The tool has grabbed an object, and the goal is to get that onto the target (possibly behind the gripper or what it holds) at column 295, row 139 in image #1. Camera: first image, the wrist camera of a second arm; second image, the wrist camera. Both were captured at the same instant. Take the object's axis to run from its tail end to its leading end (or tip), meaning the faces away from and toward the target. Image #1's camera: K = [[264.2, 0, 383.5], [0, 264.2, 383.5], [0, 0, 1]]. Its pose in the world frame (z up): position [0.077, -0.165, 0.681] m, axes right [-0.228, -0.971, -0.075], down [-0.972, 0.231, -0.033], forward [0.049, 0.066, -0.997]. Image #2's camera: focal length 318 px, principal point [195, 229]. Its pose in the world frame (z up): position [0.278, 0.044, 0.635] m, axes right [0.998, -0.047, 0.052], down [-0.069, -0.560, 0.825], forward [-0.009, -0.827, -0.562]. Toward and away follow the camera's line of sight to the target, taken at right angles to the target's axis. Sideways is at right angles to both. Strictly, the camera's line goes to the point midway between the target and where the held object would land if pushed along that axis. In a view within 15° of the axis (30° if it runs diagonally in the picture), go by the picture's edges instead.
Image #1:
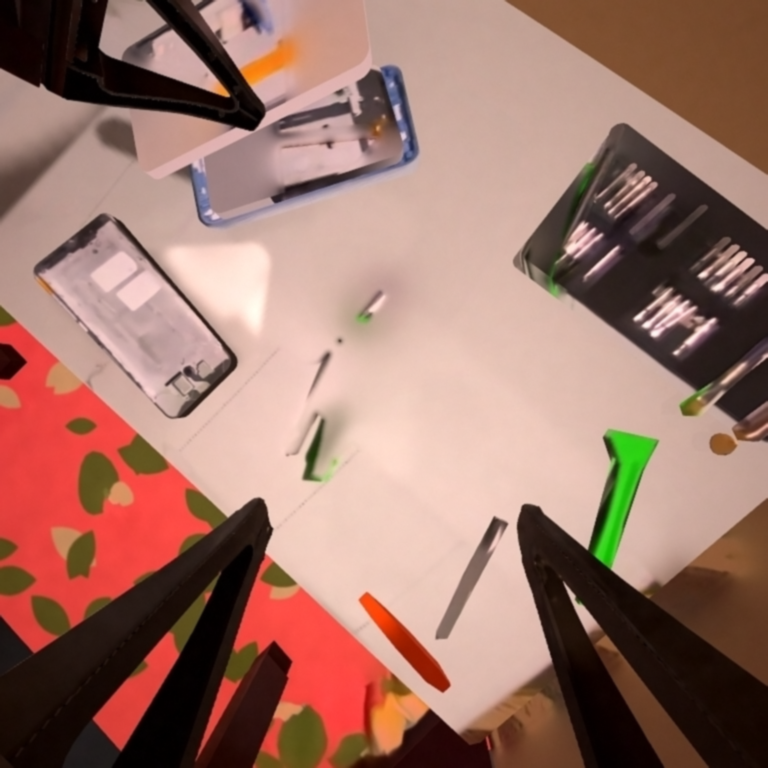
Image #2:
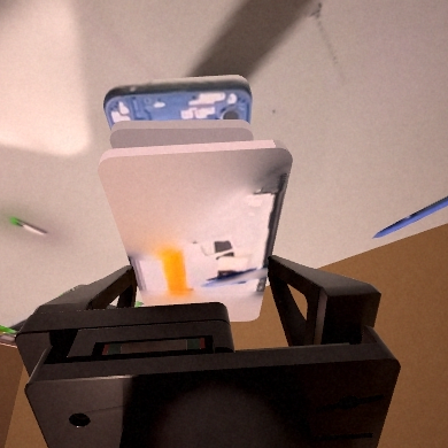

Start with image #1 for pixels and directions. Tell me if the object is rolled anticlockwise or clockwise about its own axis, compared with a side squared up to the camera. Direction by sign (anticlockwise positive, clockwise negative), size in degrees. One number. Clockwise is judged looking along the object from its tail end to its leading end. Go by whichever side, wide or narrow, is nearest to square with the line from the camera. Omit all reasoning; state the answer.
-18

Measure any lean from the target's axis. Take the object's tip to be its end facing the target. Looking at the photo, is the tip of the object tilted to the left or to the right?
To the right.

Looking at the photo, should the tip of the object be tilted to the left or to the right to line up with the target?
To the left.

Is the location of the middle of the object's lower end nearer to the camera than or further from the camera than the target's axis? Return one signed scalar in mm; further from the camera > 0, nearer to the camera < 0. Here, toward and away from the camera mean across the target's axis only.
8

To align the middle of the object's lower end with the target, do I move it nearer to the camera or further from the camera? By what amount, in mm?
nearer, 8 mm

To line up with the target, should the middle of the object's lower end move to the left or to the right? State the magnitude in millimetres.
right, 11 mm

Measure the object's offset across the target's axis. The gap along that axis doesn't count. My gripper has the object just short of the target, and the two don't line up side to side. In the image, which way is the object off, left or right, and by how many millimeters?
Left, 11 mm
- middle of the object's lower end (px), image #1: [243, 66]
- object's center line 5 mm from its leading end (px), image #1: [236, 55]
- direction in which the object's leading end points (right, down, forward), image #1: [0.21, 0.01, 0.98]
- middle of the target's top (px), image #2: [189, 213]
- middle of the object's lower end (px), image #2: [200, 256]
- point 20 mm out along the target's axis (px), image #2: [190, 237]
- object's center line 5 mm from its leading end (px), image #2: [201, 263]
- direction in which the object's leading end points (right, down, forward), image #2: [-0.05, -0.74, 0.67]
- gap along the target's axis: 42 mm
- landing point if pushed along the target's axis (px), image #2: [196, 201]
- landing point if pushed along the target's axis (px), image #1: [278, 137]
